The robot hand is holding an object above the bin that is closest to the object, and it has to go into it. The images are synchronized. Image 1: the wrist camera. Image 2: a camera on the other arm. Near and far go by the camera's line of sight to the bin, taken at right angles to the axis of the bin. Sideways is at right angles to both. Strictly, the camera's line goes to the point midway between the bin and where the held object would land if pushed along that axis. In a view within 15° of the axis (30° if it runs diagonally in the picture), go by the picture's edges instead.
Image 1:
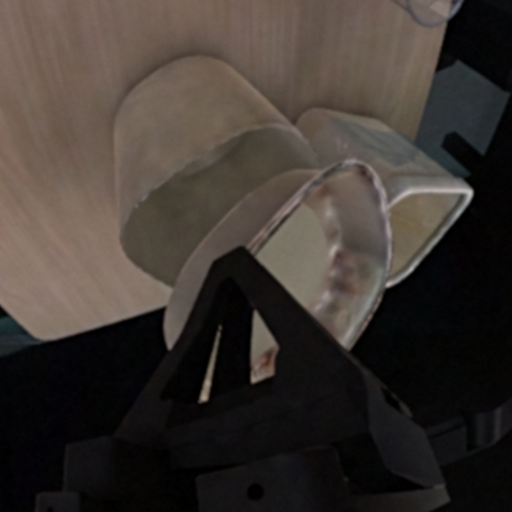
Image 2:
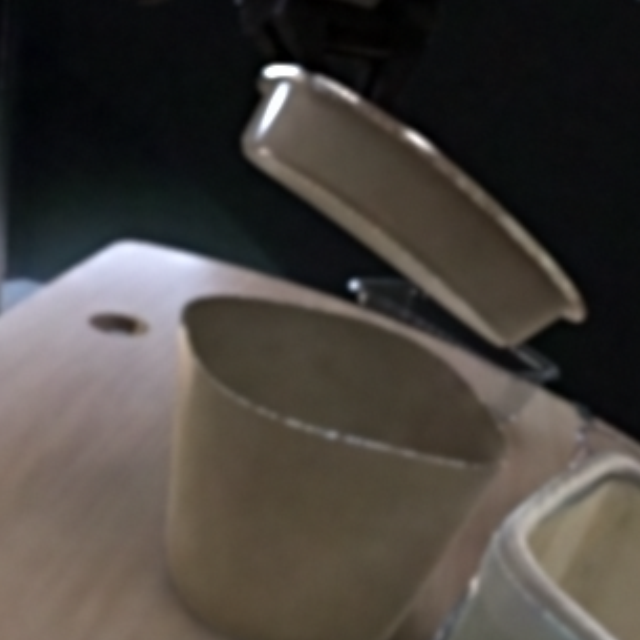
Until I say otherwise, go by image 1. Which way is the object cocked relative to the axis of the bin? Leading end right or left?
left

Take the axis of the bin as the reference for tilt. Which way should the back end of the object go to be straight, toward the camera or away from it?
Away from the camera, by 11°.

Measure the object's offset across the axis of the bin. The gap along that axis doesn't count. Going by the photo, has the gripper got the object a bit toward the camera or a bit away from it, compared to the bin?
A bit toward the camera, 12.7 mm.

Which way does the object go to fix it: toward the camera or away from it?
Away from the camera, 12.7 mm.

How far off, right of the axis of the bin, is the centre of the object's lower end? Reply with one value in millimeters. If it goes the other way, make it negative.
-0.9

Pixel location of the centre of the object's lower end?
(268,286)

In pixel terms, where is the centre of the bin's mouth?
(237,225)

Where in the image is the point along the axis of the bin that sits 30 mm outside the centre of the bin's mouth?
(255,258)

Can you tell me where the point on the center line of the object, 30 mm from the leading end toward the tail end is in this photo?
(308,310)

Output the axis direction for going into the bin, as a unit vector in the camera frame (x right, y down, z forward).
[-0.42, -0.63, 0.66]

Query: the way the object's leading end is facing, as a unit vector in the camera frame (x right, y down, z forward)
[-0.69, -0.26, 0.68]

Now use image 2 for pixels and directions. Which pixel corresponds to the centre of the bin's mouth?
(347,366)

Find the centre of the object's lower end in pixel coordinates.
(374,240)

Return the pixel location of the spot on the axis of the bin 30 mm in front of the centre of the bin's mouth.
(364,307)

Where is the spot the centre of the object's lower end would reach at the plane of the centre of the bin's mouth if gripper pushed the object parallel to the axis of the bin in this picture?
(341,354)

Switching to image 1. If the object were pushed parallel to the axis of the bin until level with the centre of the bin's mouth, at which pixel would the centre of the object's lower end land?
(230,215)

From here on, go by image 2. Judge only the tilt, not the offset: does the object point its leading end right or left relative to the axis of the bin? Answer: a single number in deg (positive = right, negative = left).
-21

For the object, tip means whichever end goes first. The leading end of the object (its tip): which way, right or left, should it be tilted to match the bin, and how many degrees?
Right, 21°

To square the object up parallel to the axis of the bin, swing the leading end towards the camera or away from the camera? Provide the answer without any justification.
away
